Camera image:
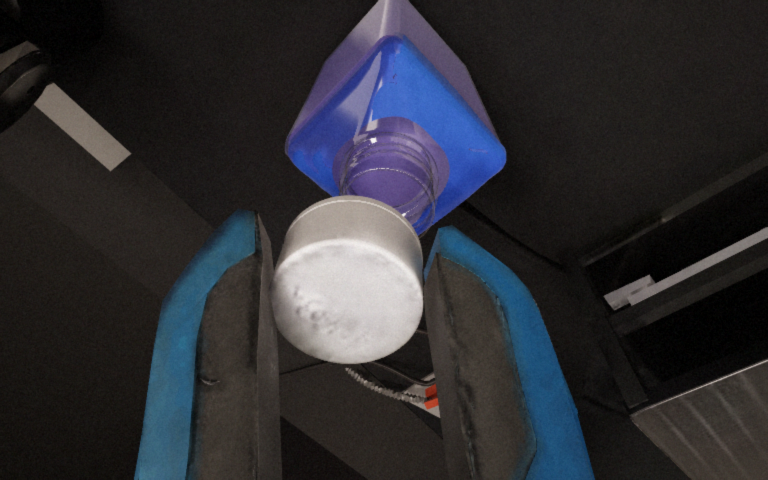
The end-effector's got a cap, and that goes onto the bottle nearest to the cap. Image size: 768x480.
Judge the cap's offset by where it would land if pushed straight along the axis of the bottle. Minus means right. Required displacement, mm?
-9.4 mm

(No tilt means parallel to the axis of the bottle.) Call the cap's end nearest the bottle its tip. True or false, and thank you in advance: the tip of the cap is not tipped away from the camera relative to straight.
False

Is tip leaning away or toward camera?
away
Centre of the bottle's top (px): [386, 210]
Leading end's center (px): [352, 258]
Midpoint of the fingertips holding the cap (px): [351, 232]
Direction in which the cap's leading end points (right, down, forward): [0.02, -0.49, 0.87]
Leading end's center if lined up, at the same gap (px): [384, 262]
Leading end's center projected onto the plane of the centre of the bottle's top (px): [359, 207]
